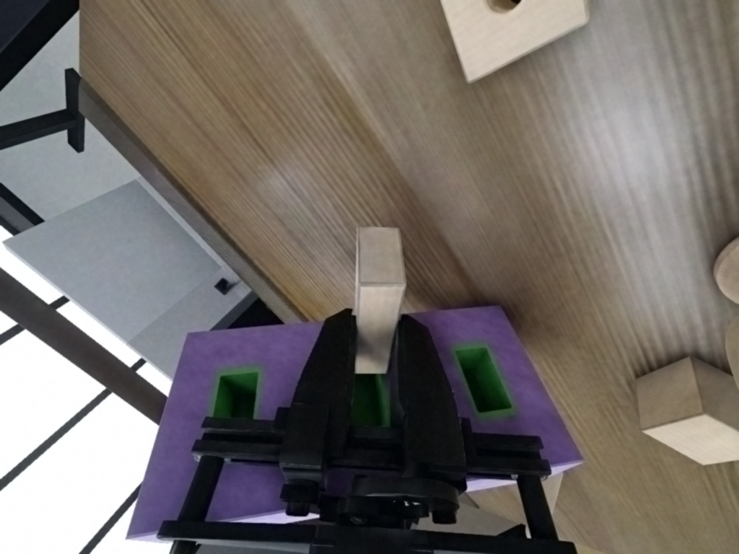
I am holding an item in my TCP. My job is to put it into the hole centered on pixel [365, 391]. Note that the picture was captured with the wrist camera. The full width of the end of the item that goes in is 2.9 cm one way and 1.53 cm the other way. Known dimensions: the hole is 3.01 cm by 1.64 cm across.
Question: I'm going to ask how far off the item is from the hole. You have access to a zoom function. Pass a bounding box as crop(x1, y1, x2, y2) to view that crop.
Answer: crop(240, 220, 510, 490)
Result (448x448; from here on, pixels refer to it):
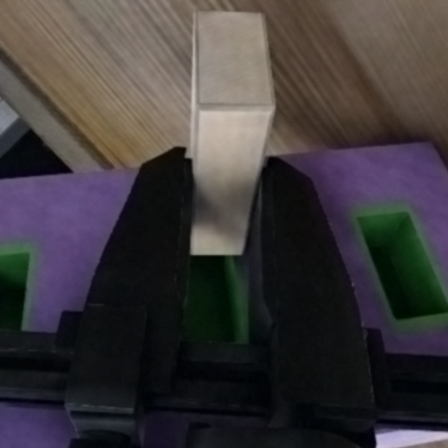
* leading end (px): [215, 209]
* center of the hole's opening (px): [207, 285]
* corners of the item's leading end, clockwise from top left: [189, 167], [238, 167], [244, 256], [188, 256]
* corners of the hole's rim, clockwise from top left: [171, 236], [228, 230], [247, 340], [182, 349]
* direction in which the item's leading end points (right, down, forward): [-0.06, 0.68, 0.73]
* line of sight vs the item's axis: 30°
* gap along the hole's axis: 0.0036 m
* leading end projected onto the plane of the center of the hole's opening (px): [214, 215]
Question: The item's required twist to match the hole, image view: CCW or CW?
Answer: CCW
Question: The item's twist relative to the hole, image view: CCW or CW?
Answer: CW
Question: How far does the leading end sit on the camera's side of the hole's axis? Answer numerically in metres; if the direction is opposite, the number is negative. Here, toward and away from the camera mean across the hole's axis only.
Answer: -0.0210
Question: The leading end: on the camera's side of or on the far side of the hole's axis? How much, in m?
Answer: far side, 0.0210 m
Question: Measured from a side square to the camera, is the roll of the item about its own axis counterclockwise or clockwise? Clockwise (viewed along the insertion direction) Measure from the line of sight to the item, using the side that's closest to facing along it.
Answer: counterclockwise
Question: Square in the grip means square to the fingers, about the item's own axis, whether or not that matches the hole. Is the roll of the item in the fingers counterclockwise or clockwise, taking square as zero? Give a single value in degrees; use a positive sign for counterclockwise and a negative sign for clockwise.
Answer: 4
